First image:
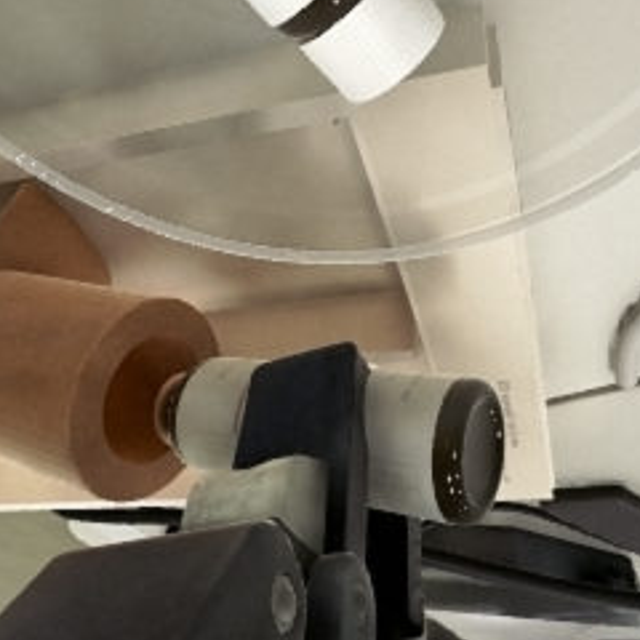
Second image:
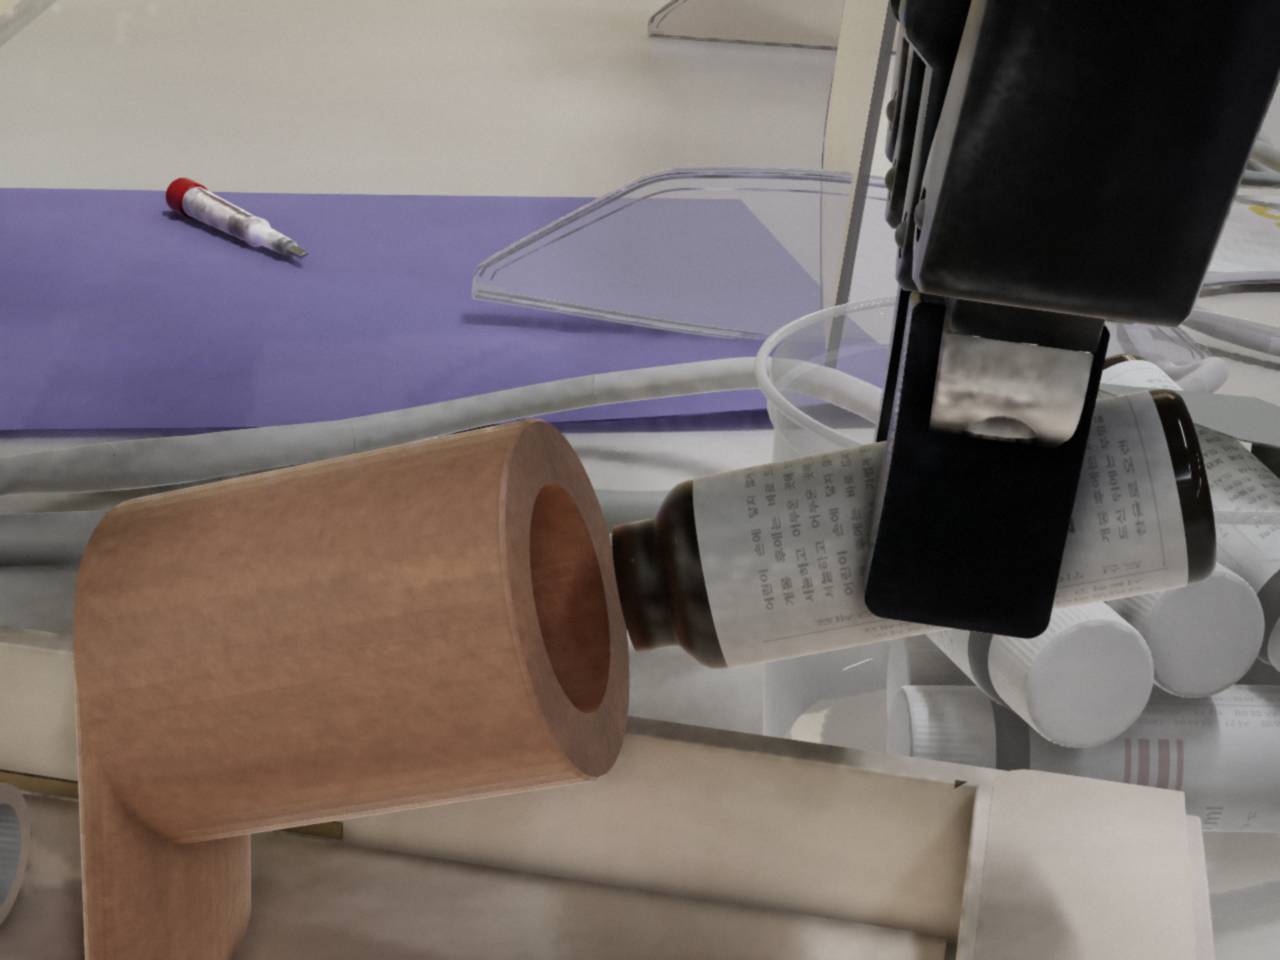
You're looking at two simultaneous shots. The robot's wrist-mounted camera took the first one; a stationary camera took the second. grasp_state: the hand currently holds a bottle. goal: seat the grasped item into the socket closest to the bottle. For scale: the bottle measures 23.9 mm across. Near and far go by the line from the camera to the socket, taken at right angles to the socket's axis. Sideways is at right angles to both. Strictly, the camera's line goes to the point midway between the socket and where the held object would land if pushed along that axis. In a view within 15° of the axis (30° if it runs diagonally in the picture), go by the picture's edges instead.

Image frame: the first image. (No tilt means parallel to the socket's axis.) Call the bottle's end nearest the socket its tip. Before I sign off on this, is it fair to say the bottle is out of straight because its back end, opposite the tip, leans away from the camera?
No
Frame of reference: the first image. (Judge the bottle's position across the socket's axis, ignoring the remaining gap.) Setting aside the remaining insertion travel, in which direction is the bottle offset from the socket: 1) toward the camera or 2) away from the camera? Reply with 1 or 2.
2
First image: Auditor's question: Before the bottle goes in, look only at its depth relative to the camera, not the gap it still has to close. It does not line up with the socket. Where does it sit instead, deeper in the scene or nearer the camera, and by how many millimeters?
Deeper in the scene, 0.9 mm
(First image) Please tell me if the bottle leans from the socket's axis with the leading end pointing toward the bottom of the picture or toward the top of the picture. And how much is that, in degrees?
down, 5°
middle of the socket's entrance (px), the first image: [155, 398]
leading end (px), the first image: [182, 408]
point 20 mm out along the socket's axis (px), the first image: [225, 417]
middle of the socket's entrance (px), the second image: [571, 597]
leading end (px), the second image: [627, 589]
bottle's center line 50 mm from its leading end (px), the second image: [1030, 513]
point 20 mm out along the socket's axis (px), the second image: [724, 570]
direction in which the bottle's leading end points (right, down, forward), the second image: [-0.97, 0.19, 0.13]
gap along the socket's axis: 7.6 mm
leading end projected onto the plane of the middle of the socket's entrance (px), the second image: [569, 599]
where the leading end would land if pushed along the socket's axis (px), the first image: [157, 402]
